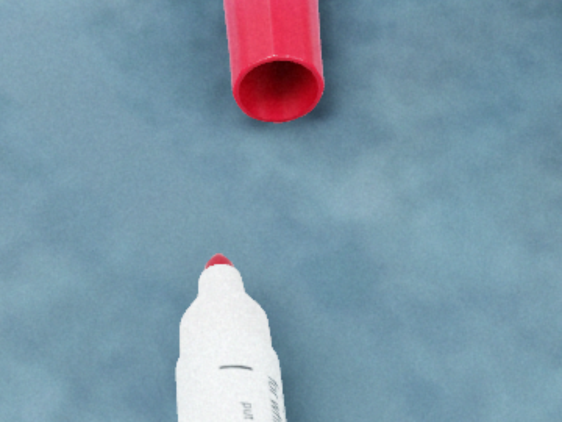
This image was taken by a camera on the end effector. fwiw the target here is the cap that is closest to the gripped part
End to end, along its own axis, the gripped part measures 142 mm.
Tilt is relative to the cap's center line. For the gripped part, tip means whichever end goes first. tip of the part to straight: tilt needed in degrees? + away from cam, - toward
-14°
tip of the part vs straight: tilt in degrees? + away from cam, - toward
+14°
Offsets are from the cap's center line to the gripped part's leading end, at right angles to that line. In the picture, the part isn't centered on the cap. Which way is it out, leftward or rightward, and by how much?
Leftward, 11.4 mm
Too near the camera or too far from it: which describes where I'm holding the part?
Too near the camera.
